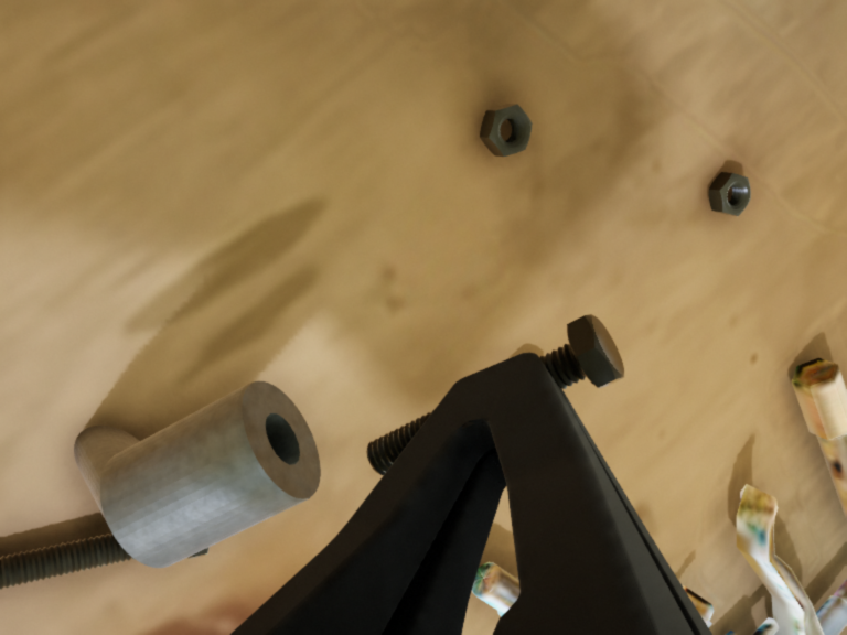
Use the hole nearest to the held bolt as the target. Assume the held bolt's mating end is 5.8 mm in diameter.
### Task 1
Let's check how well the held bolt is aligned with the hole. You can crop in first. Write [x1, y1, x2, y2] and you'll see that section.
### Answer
[220, 350, 470, 600]
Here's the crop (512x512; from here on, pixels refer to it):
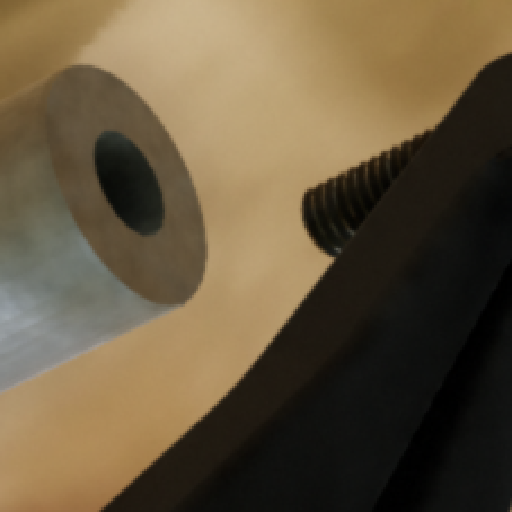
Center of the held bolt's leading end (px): (320, 225)
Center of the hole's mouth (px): (129, 182)
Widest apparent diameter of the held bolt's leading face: 76 px
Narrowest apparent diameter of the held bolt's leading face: 35 px
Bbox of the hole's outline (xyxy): [93, 130, 164, 235]
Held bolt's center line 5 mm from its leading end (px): (373, 199)
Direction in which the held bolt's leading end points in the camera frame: [-0.82, 0.45, 0.35]
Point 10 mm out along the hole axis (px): (233, 130)
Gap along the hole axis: 13.1 mm
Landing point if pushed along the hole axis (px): (182, 291)
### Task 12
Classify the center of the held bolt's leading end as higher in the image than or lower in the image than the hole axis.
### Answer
Lower
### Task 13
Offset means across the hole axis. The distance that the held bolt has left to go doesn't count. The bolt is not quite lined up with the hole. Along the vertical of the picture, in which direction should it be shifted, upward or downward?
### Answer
Upward
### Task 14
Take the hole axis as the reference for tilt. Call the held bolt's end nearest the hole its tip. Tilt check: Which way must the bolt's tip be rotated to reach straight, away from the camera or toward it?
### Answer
The tip must be rotated 3.8° toward the camera.
